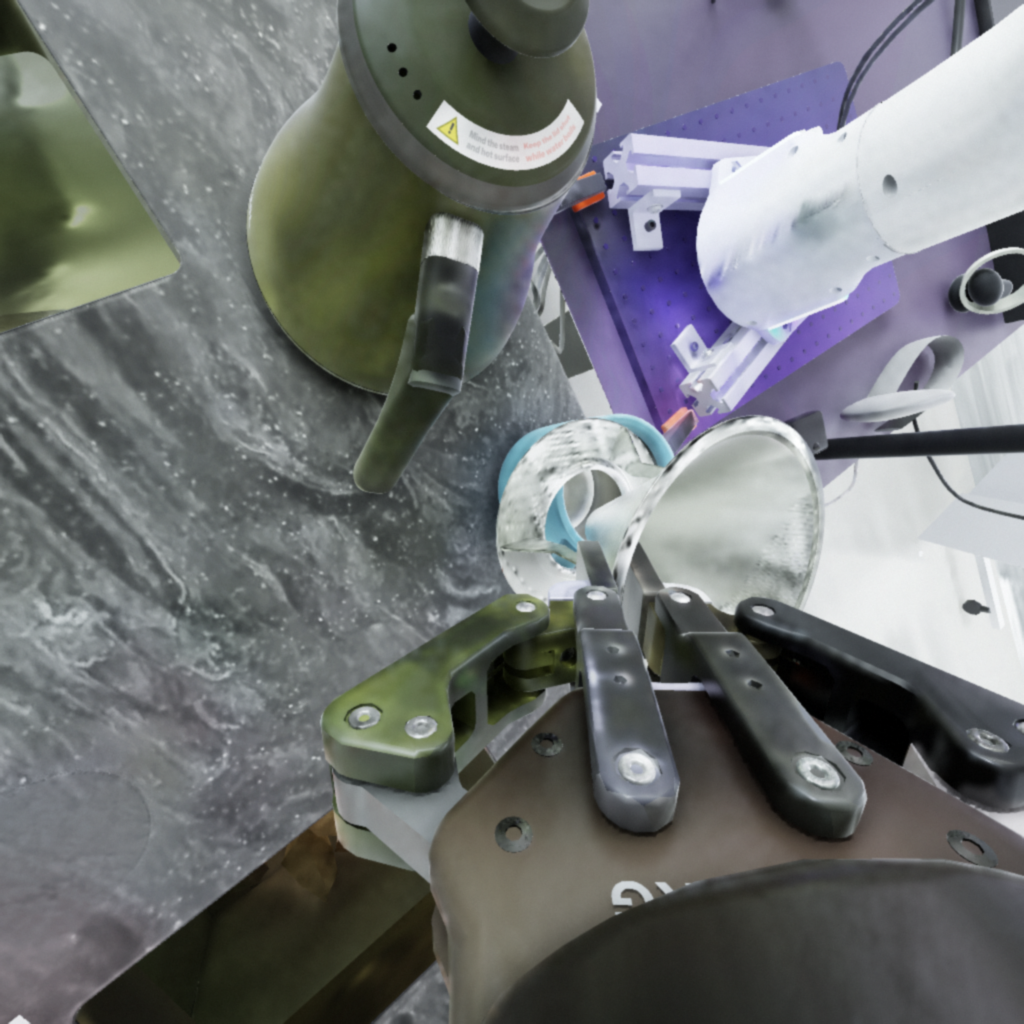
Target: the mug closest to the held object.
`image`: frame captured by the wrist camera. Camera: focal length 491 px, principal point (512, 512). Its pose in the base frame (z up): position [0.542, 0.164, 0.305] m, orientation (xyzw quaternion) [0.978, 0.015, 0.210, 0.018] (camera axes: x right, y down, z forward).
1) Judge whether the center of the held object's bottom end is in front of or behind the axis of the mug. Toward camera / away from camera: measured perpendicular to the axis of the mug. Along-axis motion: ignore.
In front
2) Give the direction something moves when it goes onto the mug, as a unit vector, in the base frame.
[0.00, 0.00, -1.00]
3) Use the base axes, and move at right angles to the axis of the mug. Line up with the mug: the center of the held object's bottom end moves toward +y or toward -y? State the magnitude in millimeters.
+y, 16.3 mm
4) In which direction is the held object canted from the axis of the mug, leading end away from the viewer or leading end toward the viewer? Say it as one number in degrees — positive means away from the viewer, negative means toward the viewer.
-7
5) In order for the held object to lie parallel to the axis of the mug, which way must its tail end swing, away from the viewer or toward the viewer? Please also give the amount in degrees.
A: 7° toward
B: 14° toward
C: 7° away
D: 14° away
A
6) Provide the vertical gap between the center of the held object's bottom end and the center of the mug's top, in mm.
16.2 mm
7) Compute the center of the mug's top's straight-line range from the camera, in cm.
27.4 cm
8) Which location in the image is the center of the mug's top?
(623, 489)
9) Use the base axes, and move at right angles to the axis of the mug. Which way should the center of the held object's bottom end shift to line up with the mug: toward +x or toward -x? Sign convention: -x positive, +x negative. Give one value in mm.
-34.4
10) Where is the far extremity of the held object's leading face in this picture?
(655, 519)
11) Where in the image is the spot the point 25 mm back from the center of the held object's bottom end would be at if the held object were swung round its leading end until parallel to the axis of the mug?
(615, 522)
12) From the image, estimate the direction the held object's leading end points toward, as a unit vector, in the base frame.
[-0.12, 0.19, -0.97]
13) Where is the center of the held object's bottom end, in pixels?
(584, 519)
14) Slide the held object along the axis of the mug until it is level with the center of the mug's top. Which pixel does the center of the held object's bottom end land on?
(567, 518)
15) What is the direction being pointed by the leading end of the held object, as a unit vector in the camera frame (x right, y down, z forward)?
[-0.50, -0.23, 0.84]
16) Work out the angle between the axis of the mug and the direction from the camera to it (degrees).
37°
